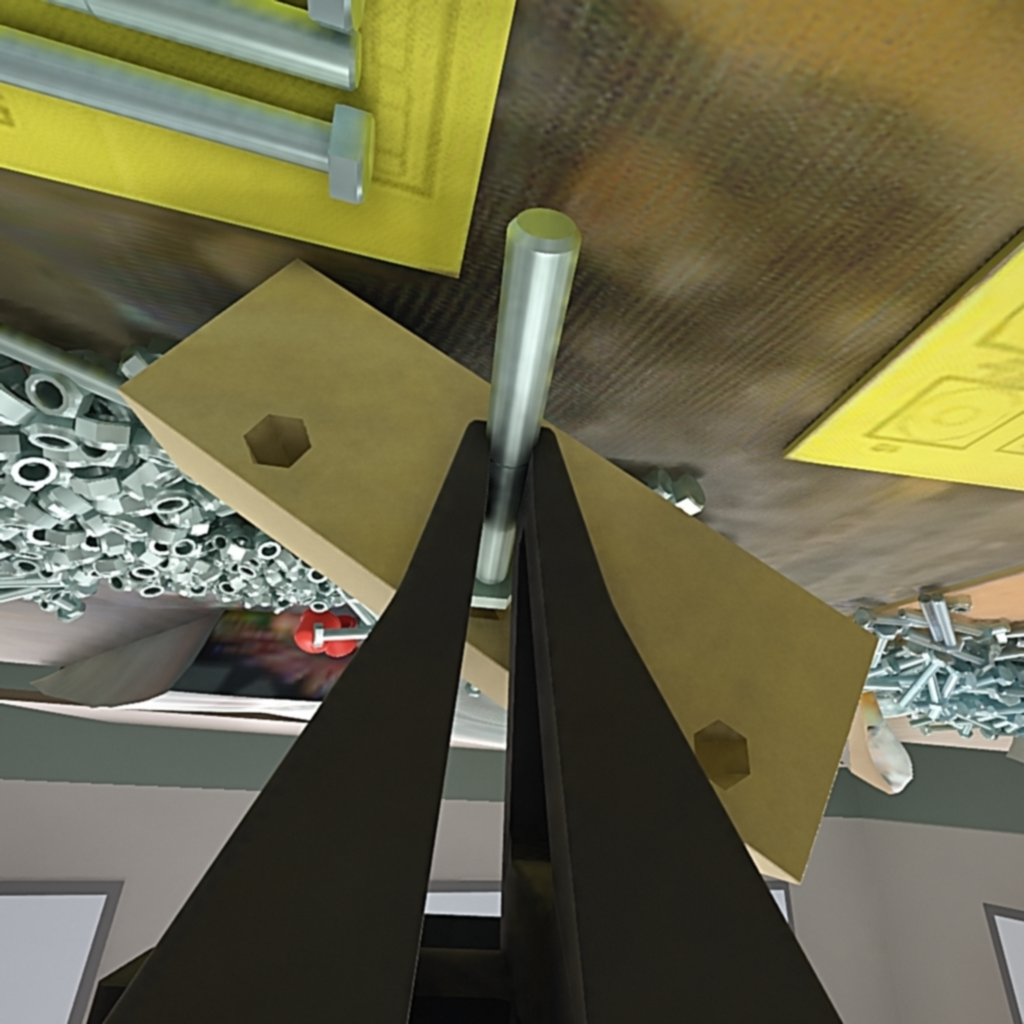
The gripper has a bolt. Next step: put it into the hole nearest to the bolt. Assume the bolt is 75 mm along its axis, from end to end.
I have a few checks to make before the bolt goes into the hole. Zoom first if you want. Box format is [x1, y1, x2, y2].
[350, 400, 620, 670]
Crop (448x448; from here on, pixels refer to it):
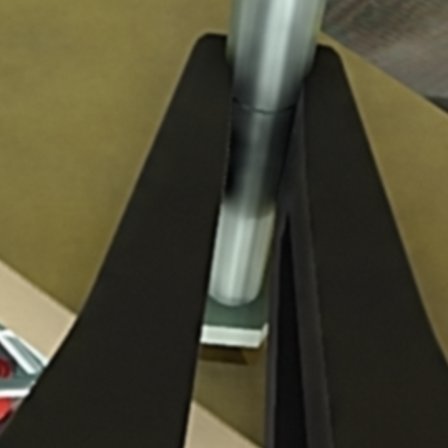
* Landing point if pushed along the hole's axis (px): (225, 313)
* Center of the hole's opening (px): (227, 312)
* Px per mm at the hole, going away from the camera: 7.3
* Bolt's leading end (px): (230, 300)
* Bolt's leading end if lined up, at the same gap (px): (233, 299)
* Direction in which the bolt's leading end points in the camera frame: [-0.11, 0.58, 0.81]
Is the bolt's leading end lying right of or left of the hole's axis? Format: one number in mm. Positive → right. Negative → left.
-0.3
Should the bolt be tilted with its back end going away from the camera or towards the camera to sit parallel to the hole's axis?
Towards
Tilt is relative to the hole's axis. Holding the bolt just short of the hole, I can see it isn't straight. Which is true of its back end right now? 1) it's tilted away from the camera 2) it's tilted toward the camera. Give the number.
1
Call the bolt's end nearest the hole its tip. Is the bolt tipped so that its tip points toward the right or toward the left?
Its tip points toward the right.
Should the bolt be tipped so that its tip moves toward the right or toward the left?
Its tip should move toward the left.
